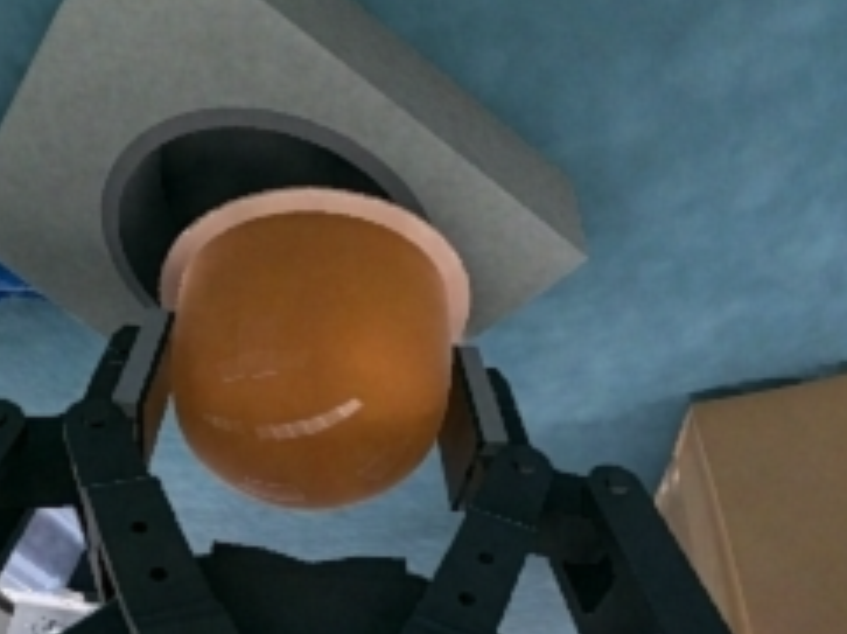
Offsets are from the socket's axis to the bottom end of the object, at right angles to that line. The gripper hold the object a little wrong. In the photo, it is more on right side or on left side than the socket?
Right side

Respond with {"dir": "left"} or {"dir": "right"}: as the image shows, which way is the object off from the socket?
{"dir": "right"}

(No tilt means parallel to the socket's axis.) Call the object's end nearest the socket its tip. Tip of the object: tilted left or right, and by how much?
Left by 9°

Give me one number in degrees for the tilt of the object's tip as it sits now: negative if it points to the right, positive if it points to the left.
+9°

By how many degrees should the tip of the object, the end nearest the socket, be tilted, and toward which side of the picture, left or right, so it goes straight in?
9° to the right
